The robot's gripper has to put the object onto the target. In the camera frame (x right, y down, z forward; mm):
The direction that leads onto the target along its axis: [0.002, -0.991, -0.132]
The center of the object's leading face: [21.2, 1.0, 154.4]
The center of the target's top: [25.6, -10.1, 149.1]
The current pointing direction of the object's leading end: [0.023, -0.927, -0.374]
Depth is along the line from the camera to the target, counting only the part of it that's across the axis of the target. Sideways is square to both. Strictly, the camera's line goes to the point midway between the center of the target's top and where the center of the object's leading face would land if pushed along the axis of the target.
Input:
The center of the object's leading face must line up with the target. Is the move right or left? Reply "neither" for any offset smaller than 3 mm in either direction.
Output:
Right
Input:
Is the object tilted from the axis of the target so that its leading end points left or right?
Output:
Right
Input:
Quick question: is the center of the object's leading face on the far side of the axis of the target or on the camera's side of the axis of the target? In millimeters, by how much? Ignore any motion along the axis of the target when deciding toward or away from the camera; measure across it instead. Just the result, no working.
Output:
Far side, 3.1 mm
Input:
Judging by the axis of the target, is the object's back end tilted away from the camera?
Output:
Yes
